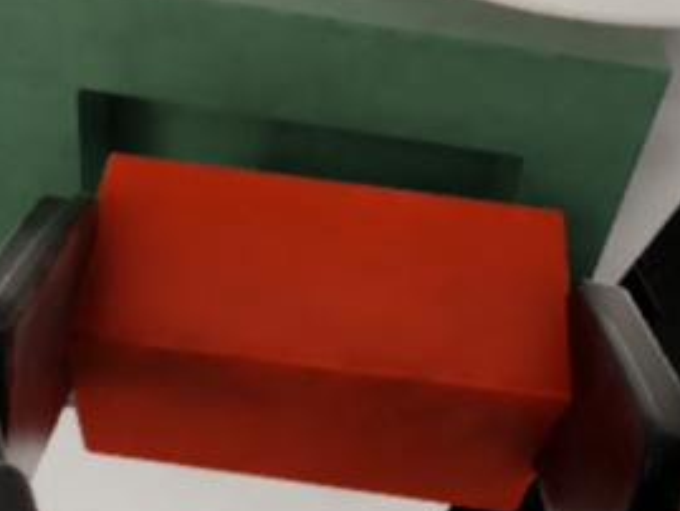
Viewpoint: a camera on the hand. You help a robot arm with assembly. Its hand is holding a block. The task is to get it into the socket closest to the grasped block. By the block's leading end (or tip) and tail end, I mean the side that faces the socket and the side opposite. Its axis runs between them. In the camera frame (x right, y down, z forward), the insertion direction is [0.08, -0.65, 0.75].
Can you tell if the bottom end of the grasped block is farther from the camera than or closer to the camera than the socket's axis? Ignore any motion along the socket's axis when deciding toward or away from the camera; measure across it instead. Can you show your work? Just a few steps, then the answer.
Leading end at (326, 250), socket at (288, 222)
Gap along the axis ≈ 9.5 mm
Pushed straight in, it lands at (330, 211)
Its miss has a component of 15.8 px closer to the camera
Scale that way ≈ 5.79 px/mm
Offset = 15.8 / 5.79 = 2.7 mm
=> closer

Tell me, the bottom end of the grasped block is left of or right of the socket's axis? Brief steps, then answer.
Leading end at (326, 250), socket at (288, 222)
Gap along the axis ≈ 9.5 mm
Pushed straight in, it lands at (330, 211)
Its miss has a component of 40.4 px right
Scale that way ≈ 6.95 px/mm
Offset = 40.4 / 6.95 = 5.8 mm
=> right

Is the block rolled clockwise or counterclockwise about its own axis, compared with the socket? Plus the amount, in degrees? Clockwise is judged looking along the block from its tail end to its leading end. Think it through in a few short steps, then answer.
Across its leading end, its midline runs from (117, 223) to (533, 278)
Matched to the socket, that would run from (117, 220) to (532, 281)
So it's rolled about 1° counterclockwise
=> counterclockwise, 1°

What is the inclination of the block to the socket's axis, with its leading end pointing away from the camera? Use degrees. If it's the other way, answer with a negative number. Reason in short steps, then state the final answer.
If it were straight, the block would be seen about 36° from end-on
It's seen about 49° from end-on
Its tail end leans 49 - 36 = 13° farther from the camera, so its leading end points closer to the camera
=> -13

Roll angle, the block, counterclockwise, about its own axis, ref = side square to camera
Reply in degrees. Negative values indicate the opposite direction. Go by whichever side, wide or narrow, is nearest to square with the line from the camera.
-1
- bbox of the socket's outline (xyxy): [78, 92, 522, 331]
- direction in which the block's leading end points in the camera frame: [0.10, -0.81, 0.58]
